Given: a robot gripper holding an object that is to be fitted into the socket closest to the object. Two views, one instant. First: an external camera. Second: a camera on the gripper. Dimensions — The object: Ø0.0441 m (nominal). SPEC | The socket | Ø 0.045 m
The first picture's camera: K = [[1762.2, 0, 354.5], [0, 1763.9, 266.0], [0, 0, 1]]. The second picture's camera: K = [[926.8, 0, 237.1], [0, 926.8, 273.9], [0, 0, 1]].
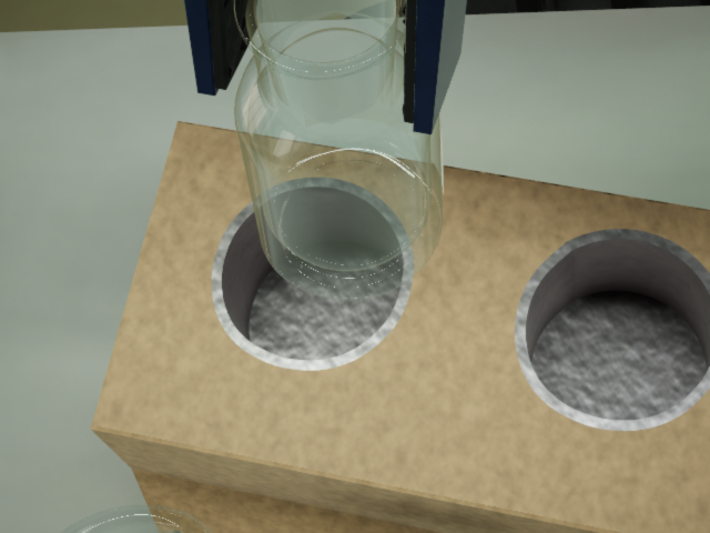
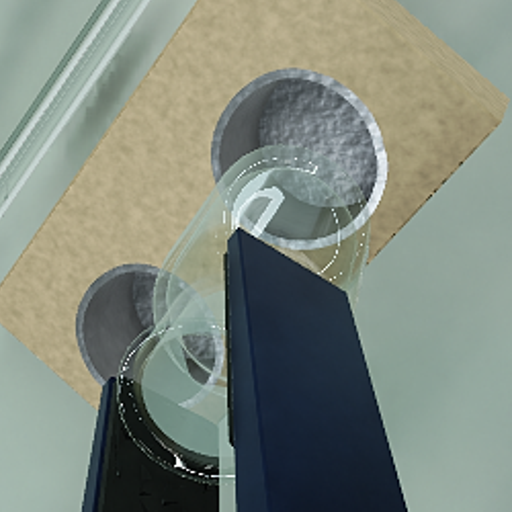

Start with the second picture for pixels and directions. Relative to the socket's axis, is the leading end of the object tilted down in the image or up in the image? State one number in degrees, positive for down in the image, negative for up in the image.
-6.6
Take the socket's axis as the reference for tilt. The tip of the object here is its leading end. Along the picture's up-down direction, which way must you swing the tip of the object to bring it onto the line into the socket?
Downward
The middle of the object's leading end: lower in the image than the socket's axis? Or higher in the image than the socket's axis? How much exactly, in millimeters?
13.4 mm lower
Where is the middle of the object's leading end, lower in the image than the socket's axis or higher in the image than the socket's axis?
lower
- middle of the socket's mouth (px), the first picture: (311, 273)
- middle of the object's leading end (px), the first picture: (350, 222)
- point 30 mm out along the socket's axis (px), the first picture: (292, 229)
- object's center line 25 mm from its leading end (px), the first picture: (343, 168)
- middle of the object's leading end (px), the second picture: (289, 221)
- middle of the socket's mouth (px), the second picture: (296, 161)
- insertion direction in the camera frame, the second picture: [0.32, -0.31, 0.90]
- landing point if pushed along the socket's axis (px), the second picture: (302, 209)
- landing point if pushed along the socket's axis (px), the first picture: (357, 242)
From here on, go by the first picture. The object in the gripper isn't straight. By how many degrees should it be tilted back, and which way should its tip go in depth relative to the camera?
6.2°, tip away from the camera
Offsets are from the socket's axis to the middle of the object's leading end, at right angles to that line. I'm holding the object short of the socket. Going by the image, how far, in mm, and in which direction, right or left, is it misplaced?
13.2 mm, right
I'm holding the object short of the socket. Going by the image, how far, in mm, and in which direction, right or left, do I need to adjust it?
13.2 mm, left
